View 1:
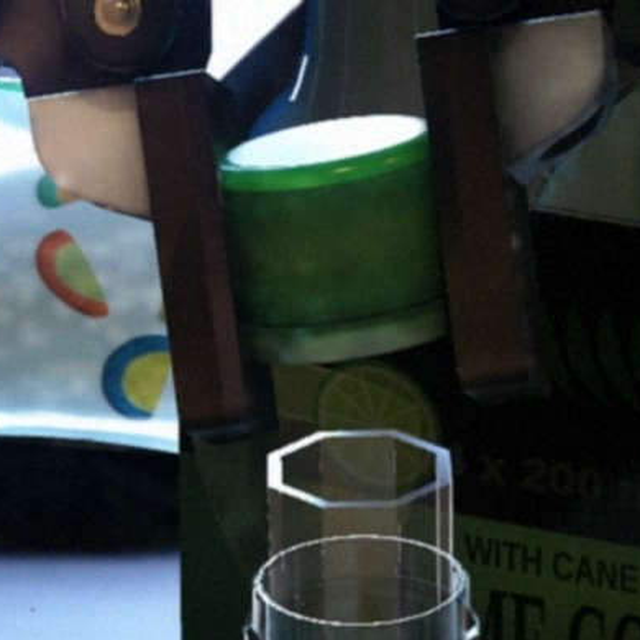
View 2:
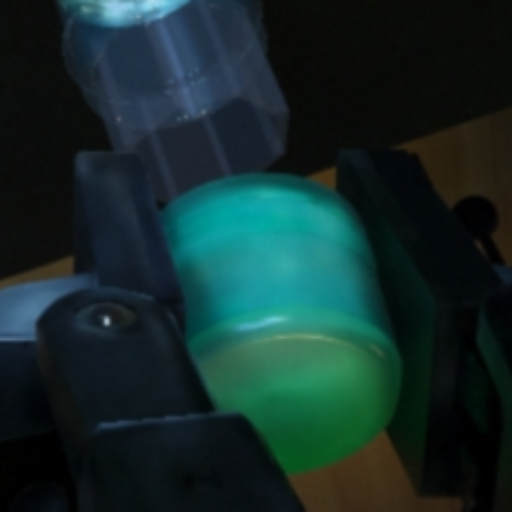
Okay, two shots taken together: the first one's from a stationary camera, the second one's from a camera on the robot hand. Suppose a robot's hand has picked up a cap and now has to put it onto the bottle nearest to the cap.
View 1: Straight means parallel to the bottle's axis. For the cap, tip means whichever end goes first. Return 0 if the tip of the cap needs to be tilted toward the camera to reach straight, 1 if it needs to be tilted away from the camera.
1

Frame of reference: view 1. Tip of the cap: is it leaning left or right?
Right.

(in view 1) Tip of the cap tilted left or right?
Right

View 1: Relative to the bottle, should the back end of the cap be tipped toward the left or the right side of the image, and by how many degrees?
Toward the right side, 9 degrees
